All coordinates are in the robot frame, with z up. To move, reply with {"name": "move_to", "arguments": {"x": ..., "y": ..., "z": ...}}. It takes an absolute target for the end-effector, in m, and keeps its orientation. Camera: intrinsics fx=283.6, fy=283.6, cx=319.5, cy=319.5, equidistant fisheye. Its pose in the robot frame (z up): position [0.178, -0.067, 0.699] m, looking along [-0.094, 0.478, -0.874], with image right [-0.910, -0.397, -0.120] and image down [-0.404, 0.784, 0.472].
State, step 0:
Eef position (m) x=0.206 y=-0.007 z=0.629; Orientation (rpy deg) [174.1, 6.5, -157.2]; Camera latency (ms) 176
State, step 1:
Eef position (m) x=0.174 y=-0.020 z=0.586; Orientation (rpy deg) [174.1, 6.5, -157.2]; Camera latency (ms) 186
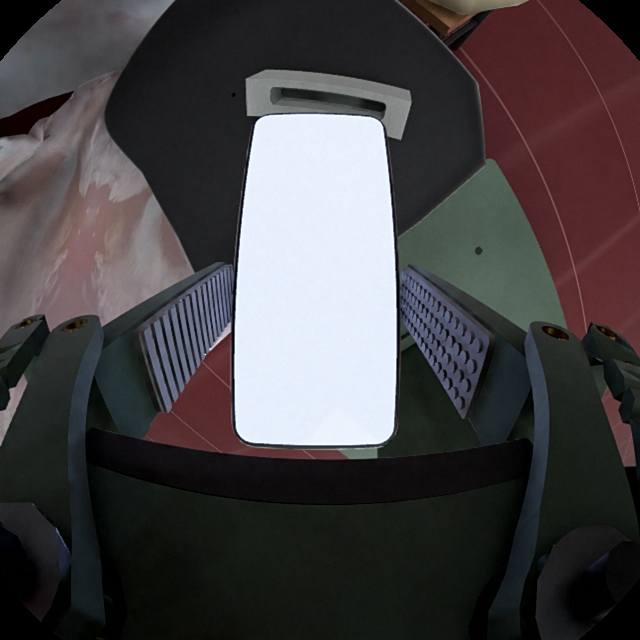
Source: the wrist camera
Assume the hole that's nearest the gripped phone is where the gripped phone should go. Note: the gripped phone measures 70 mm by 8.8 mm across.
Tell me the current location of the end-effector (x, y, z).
x=0.174 y=-0.020 z=0.586
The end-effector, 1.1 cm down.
{"name": "move_to", "arguments": {"x": 0.174, "y": -0.020, "z": 0.575}}
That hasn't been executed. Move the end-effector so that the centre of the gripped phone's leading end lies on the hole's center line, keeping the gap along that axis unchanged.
{"name": "move_to", "arguments": {"x": 0.177, "y": -0.019, "z": 0.586}}
